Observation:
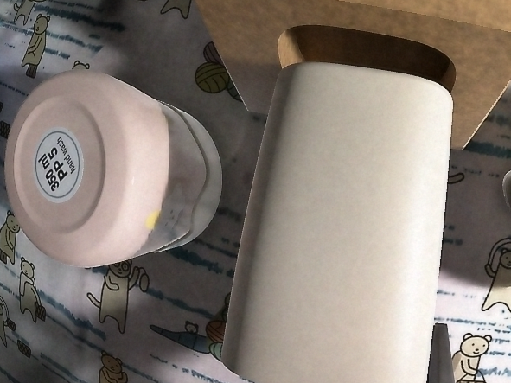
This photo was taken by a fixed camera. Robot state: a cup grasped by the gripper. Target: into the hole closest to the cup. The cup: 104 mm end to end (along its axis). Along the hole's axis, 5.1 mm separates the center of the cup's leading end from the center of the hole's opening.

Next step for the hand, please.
Swing the cup's back end 3° to the left and 7° toward the viewer, pivoting on its leading end. Shift the cup 1.7 mm to the left and 3.5 mm toward the viewer. Then guide it straight in.
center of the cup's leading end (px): [365, 98]
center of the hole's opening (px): [364, 82]
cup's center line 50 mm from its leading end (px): [345, 224]
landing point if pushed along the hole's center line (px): [367, 87]
